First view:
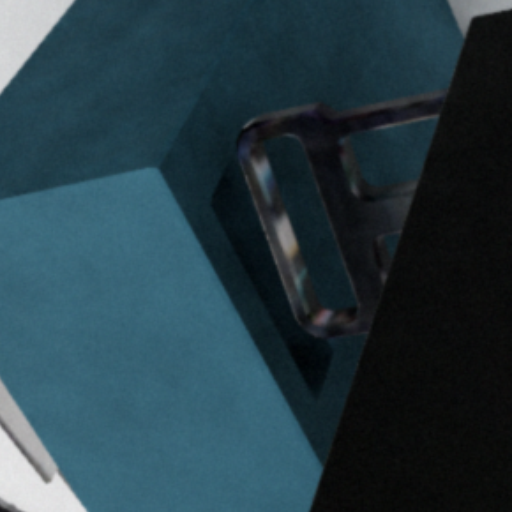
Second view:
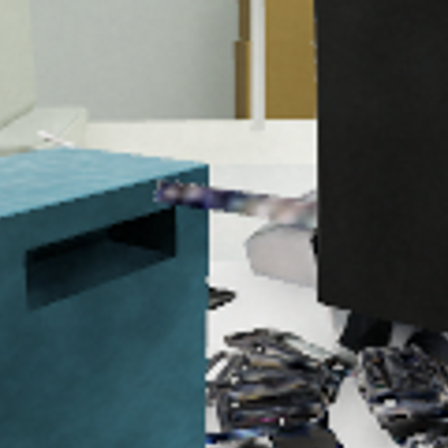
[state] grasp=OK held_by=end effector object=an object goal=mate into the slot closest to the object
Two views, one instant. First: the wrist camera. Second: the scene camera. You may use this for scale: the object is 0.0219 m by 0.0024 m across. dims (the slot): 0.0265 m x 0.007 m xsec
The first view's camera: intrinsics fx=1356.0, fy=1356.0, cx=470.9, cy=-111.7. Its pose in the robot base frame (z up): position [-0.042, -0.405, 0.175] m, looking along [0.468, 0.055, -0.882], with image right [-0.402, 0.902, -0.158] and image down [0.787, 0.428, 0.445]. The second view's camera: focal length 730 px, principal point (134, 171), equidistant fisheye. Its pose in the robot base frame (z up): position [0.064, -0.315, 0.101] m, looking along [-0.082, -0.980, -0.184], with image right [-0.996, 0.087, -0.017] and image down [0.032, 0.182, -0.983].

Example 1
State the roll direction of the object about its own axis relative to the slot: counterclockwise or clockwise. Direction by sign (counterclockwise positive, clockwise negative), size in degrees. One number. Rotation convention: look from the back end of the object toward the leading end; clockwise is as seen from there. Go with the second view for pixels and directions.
-14

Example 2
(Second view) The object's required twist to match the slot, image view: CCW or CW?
CCW

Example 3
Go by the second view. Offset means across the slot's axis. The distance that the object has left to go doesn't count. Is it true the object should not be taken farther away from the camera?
Yes

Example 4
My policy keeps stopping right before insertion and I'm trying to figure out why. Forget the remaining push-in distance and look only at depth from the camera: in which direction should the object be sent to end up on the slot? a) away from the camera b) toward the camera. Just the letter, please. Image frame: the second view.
b

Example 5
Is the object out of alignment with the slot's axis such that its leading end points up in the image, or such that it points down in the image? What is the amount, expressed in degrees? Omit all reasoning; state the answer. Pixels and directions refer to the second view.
0°

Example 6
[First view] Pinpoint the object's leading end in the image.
(270, 233)

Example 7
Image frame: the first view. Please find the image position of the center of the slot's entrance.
(274, 281)

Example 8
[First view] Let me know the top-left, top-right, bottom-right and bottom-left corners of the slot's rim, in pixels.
(231, 156), (333, 352), (316, 403), (208, 202)

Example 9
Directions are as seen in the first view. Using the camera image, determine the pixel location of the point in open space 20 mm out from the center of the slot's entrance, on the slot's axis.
(458, 248)

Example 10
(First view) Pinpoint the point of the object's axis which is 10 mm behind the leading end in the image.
(367, 213)

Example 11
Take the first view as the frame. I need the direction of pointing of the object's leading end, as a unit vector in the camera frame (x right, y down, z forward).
[-0.92, 0.25, 0.29]

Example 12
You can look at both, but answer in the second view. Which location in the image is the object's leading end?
(201, 195)

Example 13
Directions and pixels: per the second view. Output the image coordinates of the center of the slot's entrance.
(109, 253)

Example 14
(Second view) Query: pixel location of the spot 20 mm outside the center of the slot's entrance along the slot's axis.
(252, 287)

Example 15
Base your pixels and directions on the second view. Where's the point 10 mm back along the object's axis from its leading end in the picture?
(272, 206)

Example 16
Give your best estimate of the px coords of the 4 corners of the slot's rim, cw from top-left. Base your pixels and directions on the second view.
(23, 251), (176, 204), (176, 255), (27, 312)

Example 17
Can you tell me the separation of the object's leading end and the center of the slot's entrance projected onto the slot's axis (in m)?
0.0061

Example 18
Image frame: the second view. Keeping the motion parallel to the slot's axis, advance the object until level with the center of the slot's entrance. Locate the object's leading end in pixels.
(162, 189)

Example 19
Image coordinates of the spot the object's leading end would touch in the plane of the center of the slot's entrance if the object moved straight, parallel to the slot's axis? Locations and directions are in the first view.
(212, 244)
